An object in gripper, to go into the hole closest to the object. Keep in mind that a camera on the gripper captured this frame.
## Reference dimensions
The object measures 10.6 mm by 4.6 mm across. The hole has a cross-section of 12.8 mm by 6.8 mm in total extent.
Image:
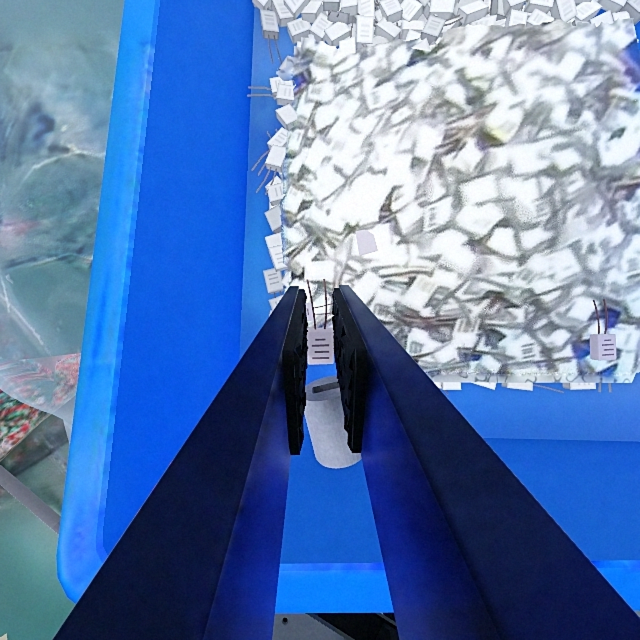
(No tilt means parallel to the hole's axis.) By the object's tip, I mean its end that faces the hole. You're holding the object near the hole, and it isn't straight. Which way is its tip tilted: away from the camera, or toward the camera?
away
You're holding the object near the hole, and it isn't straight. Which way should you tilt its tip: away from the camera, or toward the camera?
toward
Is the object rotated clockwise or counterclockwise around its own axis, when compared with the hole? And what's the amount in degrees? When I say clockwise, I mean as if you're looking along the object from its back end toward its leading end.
2° clockwise
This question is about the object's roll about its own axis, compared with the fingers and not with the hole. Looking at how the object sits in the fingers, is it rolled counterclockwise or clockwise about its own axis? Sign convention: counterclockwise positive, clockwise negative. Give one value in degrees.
0
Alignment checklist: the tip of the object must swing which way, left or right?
right
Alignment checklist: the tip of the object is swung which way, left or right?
left
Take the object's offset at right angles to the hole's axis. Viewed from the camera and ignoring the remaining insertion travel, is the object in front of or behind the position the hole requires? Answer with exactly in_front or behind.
in_front
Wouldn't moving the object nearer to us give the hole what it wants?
No
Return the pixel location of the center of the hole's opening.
[326, 387]
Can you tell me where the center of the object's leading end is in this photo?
[320, 362]
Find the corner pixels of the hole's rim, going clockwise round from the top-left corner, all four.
[312, 387], [340, 380], [342, 386], [312, 394]
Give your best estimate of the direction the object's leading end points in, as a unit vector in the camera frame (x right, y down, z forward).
[0.02, 0.94, 0.35]
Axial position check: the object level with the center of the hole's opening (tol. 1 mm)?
No
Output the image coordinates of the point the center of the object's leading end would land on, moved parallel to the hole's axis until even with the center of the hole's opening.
[327, 388]
